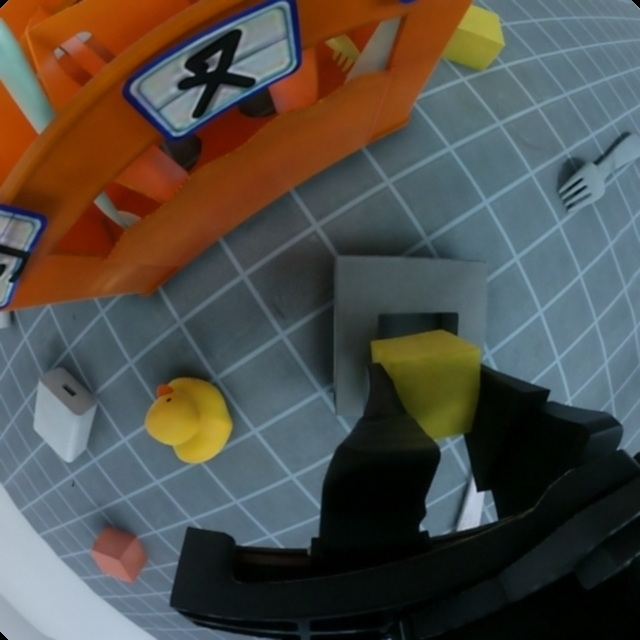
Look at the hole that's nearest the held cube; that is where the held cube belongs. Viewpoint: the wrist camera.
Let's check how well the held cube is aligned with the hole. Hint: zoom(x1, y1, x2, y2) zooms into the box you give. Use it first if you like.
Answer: zoom(310, 210, 530, 430)
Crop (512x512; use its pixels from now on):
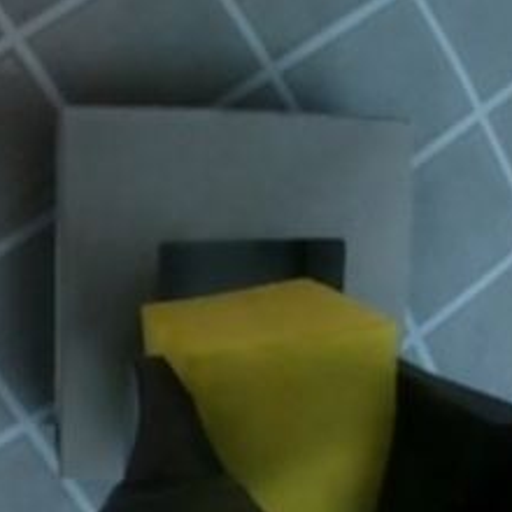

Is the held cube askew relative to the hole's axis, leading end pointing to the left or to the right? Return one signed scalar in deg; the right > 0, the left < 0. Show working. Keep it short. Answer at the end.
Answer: Leading end at [231, 376]
30 mm back along its center line: [285, 432]
If it were straight, that would be at [279, 428]
The difference has a component of 5.7 px to the right
At about 5.91 px/mm, that's 5.7 / 5.91 = 1.0 mm
Its back end leans asin(1.0 / 30) = 2° that way, so its leading end points to the left
Answer: -2

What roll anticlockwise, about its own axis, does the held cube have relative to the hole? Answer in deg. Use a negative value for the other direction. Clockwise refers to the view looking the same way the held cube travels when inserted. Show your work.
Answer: Across its leading end, its midline runs from [146, 389] to [310, 363]
Matched to the hole, that would run from [146, 379] to [309, 372]
So it's rolled about 7° anticlockwise
Answer: +7

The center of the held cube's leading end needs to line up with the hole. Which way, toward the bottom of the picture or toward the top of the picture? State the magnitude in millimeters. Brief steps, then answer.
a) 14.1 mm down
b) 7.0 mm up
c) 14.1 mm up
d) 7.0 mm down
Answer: Leading end at [231, 376], hole at [251, 338]
Gap along the axis ≈ 2.5 mm
Pushed straight in, it lands at [227, 373]
Its miss has a component of 34.1 px toward the bottom of the picture
Scale that way ≈ 4.89 px/mm
Offset = 34.1 / 4.89 = 7.0 mm
Answer: b

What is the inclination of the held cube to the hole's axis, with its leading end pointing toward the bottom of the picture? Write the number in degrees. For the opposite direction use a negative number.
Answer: -1

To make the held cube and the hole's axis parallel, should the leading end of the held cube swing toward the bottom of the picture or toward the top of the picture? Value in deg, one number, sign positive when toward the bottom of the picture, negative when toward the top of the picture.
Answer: +1
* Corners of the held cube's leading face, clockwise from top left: [139, 300], [307, 277], [310, 443], [152, 471]
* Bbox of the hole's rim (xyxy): [150, 237, 346, 437]
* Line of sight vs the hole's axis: 22°
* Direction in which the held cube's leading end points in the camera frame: [-0.01, -0.14, 0.99]
